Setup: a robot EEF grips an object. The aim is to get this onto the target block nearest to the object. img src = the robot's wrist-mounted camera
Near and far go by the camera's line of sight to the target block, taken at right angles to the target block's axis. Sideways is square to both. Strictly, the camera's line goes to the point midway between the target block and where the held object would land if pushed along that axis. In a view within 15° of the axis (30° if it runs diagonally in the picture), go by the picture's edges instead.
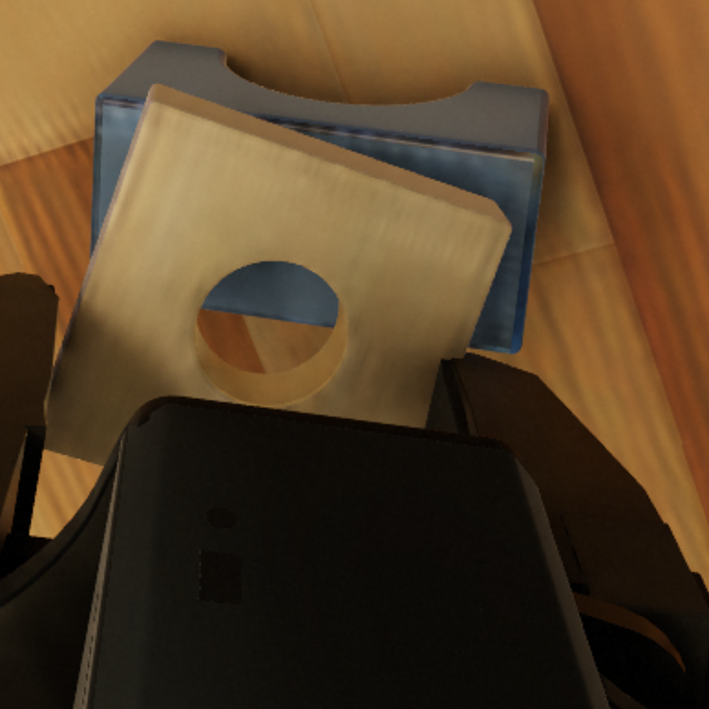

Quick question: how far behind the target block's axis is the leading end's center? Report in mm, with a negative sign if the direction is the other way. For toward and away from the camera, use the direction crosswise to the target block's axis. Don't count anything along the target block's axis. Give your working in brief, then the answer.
Leading end at (270, 302), target block at (307, 227)
Gap along the axis ≈ 22.8 mm
Pushed straight on, it lands at (304, 229)
Its miss has a component of 3.0 px away from the viewer
Scale that way ≈ 6.8 px/mm
Offset = 3.0 / 6.8 = 0.4 mm
Answer: 0.4

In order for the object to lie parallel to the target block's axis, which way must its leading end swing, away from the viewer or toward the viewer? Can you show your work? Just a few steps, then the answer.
Leading end at (270, 302)
10 mm back along its center line: (274, 332)
If it were straight, that would be at (252, 340)
The difference has a component of 15.3 px toward the viewer
At about 7.86 px/mm, that's 15.3 / 7.86 = 1.9 mm
Its tail end leans asin(1.9 / 10) = 11° that way, so its leading end points away from the viewer
Answer: Toward

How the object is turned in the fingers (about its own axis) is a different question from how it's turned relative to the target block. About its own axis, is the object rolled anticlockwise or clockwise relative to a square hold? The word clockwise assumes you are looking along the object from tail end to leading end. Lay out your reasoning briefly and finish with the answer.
Across its leading end, its midline runs from (94, 247) to (439, 355)
Square in the fingers, that would run from (87, 275) to (447, 328)
So it's rolled about 9° clockwise
Answer: Clockwise

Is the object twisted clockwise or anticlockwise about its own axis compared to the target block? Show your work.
Across its leading end, its midline runs from (94, 247) to (439, 355)
Matched to the target block, that would run from (85, 293) to (450, 310)
So it's rolled about 15° clockwise
Answer: Clockwise

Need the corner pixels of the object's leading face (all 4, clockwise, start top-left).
(152, 80), (500, 196), (380, 510), (37, 409)

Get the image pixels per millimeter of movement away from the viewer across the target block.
6.8

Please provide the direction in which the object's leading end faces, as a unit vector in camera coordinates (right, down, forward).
[-0.10, -0.16, 0.98]

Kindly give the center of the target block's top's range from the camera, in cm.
20.2 cm

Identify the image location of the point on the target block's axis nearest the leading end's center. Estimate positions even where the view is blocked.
(273, 300)
